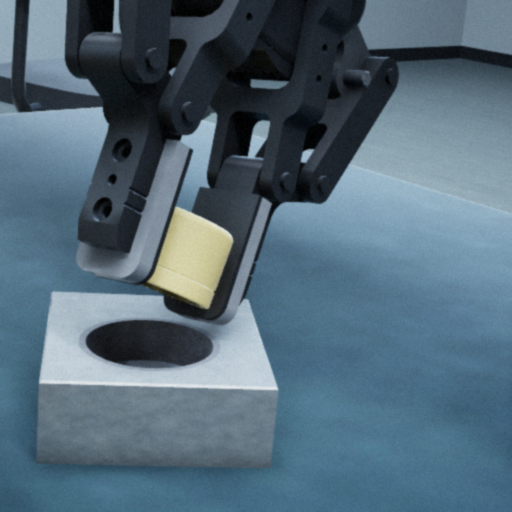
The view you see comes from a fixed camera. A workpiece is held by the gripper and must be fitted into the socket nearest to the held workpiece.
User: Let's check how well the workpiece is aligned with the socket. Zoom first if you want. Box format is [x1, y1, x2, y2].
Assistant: [40, 150, 280, 390]
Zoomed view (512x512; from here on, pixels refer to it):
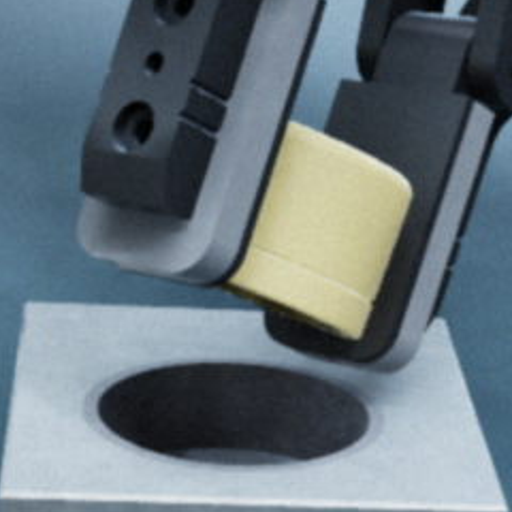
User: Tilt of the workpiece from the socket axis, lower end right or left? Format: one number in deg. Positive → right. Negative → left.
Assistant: -18.6
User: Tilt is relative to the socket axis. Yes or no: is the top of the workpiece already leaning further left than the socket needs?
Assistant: no
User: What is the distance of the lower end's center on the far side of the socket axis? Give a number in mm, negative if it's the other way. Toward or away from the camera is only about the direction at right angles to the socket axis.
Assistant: -1
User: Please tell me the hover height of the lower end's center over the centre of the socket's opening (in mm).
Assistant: 16 mm
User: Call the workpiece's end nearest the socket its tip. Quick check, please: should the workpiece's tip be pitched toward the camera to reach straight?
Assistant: No
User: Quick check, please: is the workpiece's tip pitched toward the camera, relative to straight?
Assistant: Yes
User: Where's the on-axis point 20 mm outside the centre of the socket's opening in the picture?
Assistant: [243, 265]
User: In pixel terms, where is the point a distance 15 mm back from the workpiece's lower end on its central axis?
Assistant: [286, 184]
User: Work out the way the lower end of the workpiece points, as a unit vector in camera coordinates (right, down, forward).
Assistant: [-0.37, 0.92, -0.10]
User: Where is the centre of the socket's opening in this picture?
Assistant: [234, 411]
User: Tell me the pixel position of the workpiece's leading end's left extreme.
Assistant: [124, 245]
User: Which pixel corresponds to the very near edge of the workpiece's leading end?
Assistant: [258, 293]
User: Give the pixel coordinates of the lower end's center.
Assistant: [241, 292]
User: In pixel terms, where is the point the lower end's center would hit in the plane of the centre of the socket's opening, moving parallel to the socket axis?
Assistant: [234, 413]
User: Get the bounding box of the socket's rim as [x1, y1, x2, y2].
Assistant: [97, 362, 368, 465]
